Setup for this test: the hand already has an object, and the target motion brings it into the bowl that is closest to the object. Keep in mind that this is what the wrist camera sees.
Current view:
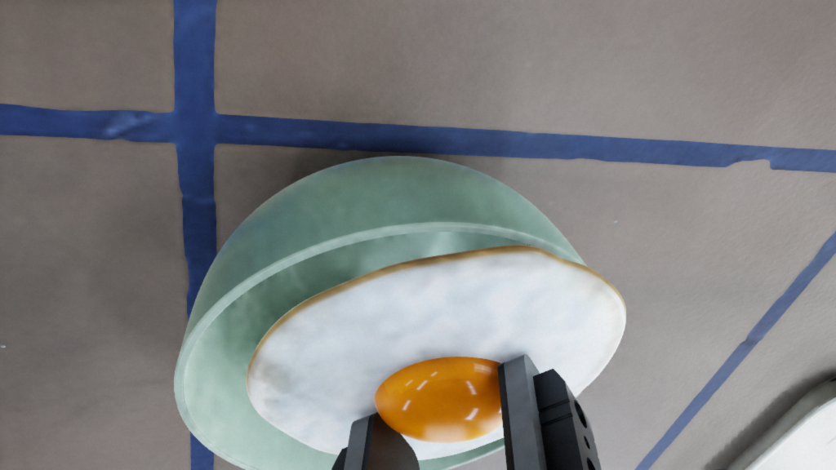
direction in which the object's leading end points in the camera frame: [-0.16, -0.76, 0.63]
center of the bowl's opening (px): [402, 381]
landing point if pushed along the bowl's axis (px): [437, 335]
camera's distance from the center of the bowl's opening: 20.1 cm
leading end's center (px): [444, 361]
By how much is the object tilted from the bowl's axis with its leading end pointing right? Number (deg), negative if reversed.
2
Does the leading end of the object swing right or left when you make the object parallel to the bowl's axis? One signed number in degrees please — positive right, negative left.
-2
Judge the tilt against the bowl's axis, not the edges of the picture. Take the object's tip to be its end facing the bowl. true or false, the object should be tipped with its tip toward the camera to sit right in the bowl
false
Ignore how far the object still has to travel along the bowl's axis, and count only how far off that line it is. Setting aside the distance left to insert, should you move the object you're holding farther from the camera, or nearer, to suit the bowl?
Farther
